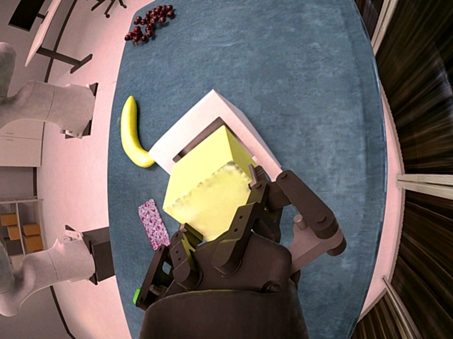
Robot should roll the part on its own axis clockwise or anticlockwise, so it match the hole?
anticlockwise

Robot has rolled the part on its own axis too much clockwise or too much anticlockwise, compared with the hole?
clockwise

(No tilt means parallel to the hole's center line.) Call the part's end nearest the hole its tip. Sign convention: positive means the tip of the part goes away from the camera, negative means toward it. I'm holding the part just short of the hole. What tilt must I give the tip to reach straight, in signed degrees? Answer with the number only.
7

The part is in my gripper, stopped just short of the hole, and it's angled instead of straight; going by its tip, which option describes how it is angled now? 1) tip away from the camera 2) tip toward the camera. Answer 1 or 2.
2

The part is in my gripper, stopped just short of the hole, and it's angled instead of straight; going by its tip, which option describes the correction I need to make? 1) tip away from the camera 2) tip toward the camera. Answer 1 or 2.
1

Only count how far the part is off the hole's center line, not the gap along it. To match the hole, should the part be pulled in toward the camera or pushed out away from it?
Pulled in
